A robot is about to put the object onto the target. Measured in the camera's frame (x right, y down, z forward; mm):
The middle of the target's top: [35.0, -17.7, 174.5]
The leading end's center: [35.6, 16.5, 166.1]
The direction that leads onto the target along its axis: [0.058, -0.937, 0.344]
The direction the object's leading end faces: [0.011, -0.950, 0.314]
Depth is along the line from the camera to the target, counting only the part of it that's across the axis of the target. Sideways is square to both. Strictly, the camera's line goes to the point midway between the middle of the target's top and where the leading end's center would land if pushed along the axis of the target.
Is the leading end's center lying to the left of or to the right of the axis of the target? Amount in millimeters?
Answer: 1.8 mm right
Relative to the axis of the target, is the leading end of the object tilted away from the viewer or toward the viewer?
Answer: Toward
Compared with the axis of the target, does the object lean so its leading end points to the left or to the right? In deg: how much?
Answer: 2 degrees left
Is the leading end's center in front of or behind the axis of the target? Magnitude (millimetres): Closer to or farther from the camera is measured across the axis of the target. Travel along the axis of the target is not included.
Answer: 4.3 mm behind
